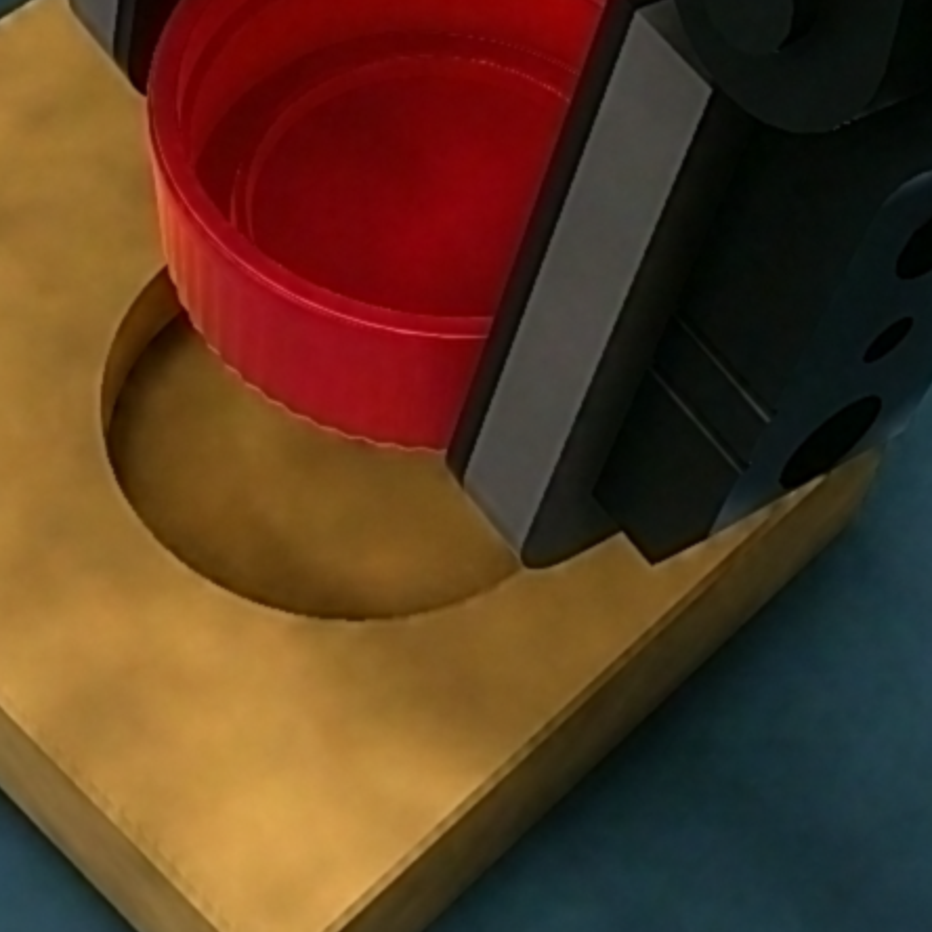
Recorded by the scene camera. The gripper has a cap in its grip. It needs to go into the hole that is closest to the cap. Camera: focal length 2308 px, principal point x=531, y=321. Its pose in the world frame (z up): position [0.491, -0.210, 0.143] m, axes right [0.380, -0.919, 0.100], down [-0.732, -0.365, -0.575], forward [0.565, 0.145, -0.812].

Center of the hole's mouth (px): x=355, y=396
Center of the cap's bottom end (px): x=437, y=232
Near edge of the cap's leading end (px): x=419, y=461
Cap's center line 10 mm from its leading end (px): x=448, y=120
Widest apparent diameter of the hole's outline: 502 px
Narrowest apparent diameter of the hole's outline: 418 px
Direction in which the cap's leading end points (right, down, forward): [-0.10, 0.58, 0.81]
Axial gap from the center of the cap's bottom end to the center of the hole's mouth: 3.02 cm
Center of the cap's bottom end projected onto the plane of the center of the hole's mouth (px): x=407, y=495
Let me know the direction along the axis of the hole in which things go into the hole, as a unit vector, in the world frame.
[0.00, 0.00, -1.00]
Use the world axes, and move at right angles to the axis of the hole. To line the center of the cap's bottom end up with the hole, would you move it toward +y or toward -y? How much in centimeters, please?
+y, 0.67 cm
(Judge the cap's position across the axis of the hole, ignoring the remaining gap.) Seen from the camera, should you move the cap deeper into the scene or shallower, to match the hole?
Deeper
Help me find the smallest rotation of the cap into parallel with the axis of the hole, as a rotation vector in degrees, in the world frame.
[1, -1, 0]
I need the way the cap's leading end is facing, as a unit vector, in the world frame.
[-0.01, -0.01, -1.00]
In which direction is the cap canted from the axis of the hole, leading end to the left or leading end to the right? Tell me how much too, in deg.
0°
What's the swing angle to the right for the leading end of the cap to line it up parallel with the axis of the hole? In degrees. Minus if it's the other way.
0
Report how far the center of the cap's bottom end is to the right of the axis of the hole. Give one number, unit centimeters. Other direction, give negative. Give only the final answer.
0.43
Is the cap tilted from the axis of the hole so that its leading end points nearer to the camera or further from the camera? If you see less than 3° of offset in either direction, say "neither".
neither
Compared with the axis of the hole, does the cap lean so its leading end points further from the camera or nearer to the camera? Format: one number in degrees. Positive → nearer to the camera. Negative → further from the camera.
1
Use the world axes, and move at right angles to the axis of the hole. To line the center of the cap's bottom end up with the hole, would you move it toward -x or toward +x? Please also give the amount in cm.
+x, 0.58 cm
